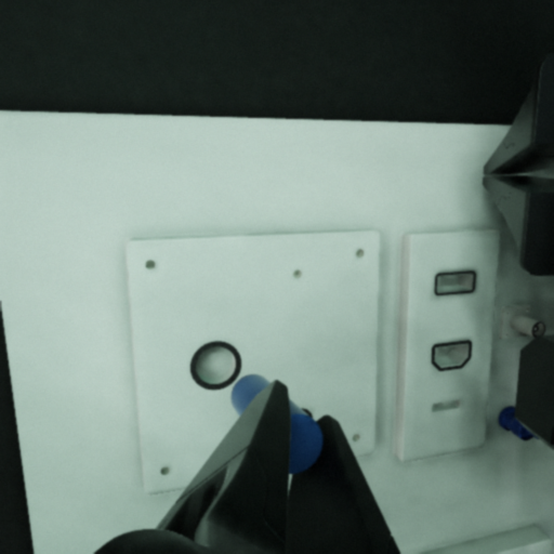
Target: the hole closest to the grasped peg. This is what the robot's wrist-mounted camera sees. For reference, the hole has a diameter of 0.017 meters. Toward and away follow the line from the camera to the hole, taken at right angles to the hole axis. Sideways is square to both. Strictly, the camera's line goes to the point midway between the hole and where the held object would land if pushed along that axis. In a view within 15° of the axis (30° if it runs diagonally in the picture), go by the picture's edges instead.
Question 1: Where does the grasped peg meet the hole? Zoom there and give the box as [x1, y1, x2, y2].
[100, 280, 340, 520]
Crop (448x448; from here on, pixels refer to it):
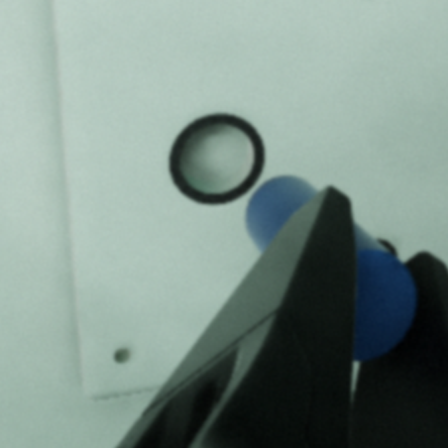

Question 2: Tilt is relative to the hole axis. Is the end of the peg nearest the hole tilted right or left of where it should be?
left

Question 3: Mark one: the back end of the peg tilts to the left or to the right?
right

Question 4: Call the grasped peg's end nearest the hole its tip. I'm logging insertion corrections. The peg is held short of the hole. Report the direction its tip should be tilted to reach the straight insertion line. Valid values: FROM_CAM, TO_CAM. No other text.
TO_CAM
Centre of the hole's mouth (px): (217, 159)
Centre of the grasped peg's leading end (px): (284, 214)
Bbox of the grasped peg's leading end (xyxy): [244, 174, 322, 254]
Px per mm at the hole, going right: 4.4
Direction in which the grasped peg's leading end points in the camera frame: [-0.29, -0.01, 0.96]
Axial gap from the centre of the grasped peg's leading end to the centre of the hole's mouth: 32.4 mm
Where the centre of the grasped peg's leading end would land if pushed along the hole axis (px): (254, 155)
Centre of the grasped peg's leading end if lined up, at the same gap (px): (241, 220)
